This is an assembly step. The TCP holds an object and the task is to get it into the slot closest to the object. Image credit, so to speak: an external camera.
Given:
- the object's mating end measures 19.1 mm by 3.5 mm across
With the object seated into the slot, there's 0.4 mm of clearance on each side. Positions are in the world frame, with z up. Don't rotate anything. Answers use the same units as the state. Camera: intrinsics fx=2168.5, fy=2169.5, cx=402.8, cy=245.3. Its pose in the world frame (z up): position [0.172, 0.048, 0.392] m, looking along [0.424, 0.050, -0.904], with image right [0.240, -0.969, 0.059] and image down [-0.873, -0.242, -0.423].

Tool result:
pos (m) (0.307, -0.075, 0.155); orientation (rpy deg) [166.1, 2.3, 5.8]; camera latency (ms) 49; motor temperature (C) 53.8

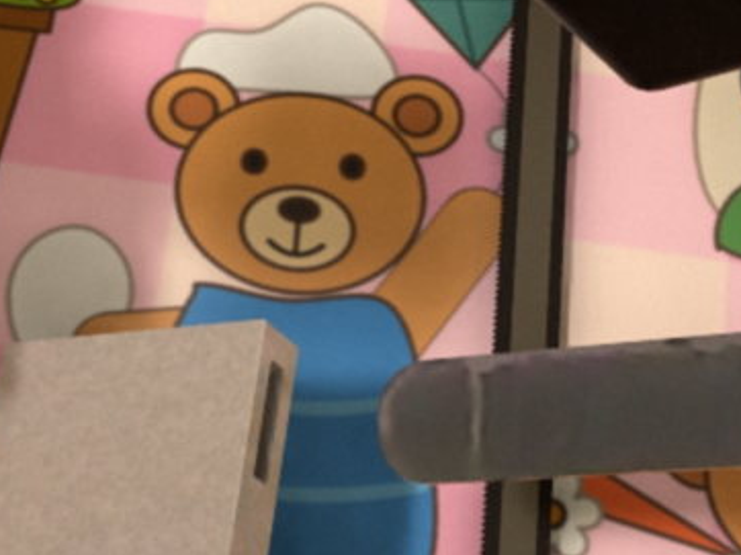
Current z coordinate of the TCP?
0.155 m
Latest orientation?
[166.1, 2.3, 5.8]
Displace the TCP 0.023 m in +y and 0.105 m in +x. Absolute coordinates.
(0.412, -0.052, 0.155)
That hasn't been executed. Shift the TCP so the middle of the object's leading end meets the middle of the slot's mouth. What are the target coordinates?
(0.305, -0.057, 0.148)
